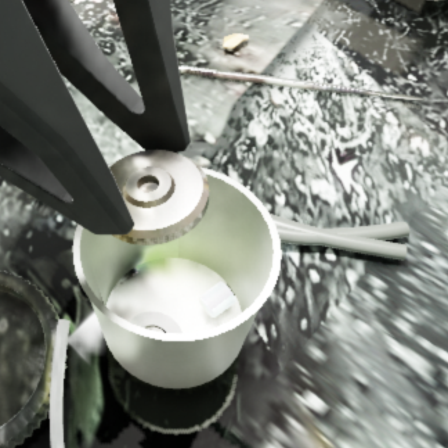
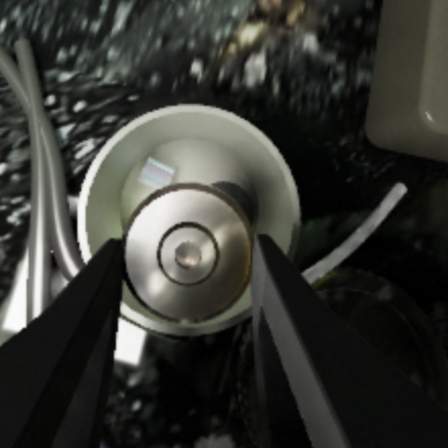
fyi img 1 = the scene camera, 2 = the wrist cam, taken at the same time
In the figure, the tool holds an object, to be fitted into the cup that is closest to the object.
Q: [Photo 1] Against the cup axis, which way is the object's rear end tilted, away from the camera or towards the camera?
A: Away
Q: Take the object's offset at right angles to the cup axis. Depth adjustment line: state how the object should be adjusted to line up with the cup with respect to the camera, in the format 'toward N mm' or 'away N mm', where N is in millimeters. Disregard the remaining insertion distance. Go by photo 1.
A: toward 3.7 mm
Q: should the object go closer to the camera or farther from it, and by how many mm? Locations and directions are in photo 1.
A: closer to the camera, 3.7 mm
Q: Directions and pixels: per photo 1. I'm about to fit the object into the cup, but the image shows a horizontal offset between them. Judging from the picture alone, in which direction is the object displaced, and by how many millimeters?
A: Left, 6.0 mm.
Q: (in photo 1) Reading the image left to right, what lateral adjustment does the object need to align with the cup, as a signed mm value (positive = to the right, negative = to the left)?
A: +6.0 mm
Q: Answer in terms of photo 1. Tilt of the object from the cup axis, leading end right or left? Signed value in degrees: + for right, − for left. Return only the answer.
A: +5
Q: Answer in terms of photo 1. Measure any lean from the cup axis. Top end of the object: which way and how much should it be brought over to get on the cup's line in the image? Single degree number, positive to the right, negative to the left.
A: 5°
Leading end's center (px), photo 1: (151, 200)
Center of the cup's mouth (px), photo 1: (173, 242)
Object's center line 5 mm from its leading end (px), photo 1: (148, 188)
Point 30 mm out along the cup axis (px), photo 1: (174, 178)
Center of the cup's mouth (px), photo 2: (189, 214)
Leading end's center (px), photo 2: (188, 248)
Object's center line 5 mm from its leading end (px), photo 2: (188, 253)
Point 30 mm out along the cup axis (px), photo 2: (189, 220)
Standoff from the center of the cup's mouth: 16.1 mm
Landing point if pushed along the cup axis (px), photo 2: (188, 242)
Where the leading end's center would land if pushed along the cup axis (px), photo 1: (152, 232)
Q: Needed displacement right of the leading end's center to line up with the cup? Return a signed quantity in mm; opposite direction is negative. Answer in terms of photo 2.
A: +0.3
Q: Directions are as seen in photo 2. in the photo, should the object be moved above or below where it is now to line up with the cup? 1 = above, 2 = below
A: 1
